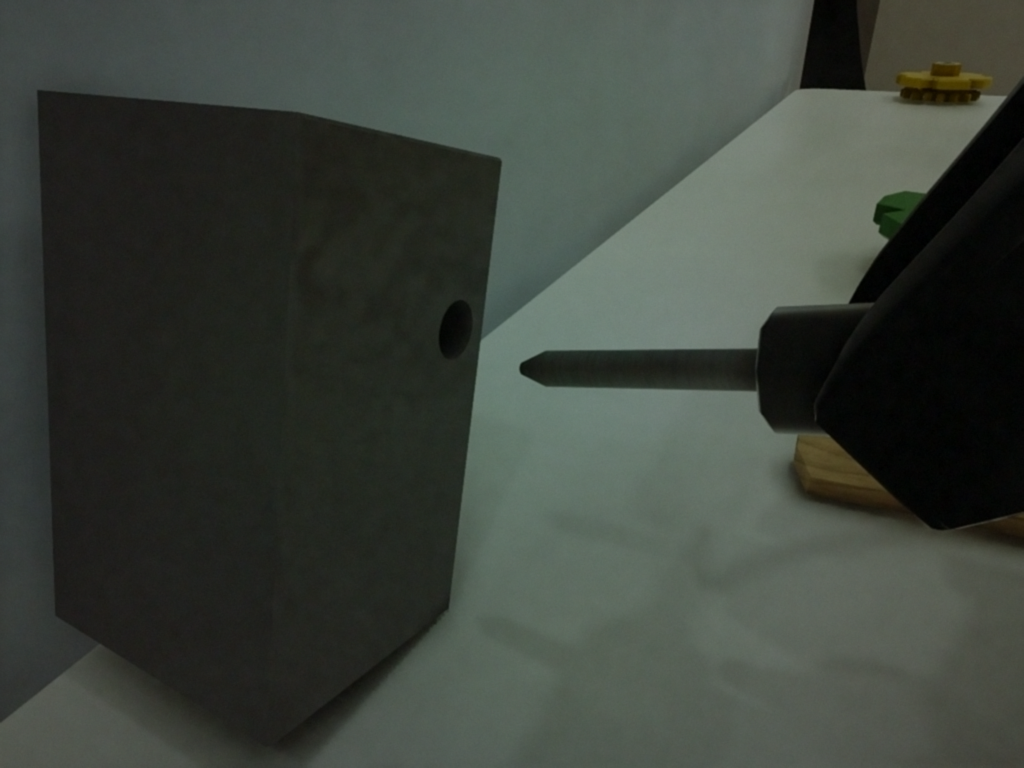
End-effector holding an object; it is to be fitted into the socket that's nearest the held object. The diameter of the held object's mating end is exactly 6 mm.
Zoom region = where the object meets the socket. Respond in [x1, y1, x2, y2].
[350, 220, 710, 580]
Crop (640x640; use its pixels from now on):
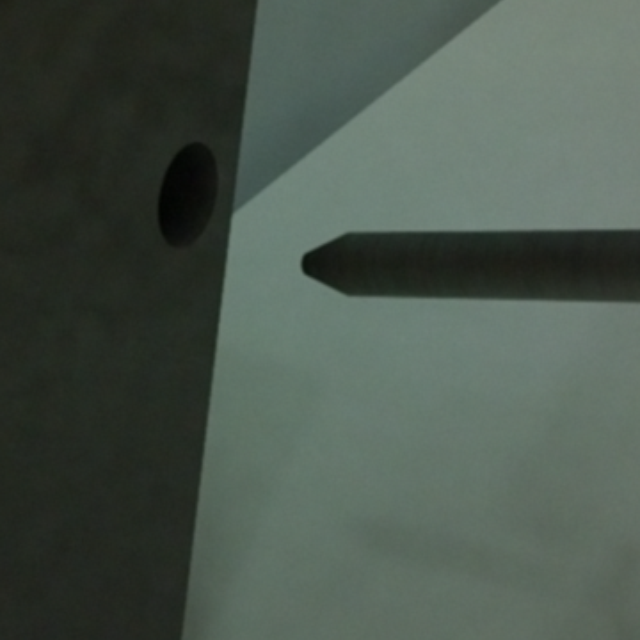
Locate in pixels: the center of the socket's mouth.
[188, 195]
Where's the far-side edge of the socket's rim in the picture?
[215, 202]
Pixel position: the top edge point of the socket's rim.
[201, 142]
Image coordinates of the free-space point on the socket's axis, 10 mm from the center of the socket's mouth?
[279, 216]
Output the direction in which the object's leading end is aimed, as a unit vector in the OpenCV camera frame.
[-0.84, -0.02, 0.54]
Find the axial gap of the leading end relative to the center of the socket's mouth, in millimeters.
12 mm
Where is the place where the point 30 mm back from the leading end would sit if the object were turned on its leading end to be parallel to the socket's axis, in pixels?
[618, 342]
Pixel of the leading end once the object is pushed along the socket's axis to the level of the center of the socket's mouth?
[196, 236]
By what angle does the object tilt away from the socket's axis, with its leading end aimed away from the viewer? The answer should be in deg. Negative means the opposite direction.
7
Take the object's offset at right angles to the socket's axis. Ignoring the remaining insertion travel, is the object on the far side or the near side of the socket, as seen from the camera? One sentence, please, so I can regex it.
It is on the far side.
